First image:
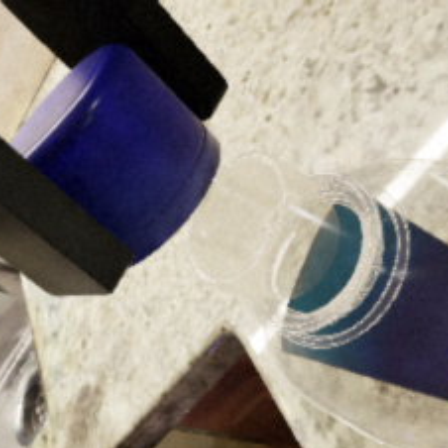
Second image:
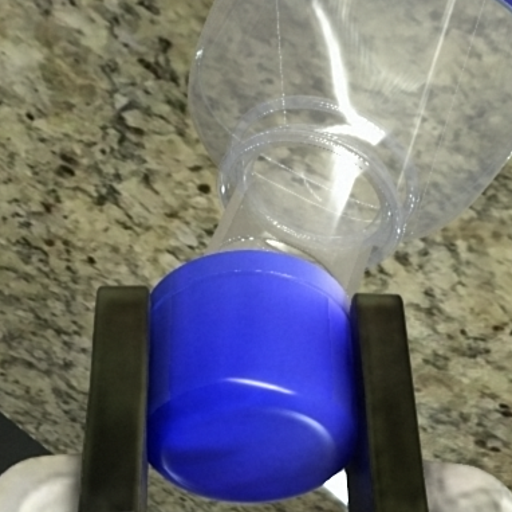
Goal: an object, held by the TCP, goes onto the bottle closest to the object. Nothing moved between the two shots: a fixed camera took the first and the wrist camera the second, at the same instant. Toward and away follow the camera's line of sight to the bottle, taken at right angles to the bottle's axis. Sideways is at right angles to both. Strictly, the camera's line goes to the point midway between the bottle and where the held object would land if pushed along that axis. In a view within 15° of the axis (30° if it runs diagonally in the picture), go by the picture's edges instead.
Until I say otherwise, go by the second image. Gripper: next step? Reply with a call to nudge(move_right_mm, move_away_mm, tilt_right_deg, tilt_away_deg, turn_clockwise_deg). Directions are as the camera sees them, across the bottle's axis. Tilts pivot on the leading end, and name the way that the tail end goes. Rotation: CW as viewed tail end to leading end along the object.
nudge(2.1, 6.7, -18, 5, 0)
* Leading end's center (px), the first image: (153, 202)
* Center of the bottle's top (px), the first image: (233, 218)
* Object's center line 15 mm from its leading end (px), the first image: (89, 144)
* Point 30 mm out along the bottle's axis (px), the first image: (89, 151)
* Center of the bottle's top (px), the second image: (274, 287)
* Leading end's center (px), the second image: (247, 318)
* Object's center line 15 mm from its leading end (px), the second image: (248, 403)
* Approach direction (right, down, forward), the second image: [0.33, -0.67, 0.67]
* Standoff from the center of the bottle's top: 12.7 mm
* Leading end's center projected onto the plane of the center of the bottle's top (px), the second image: (273, 257)
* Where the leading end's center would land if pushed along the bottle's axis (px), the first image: (206, 226)
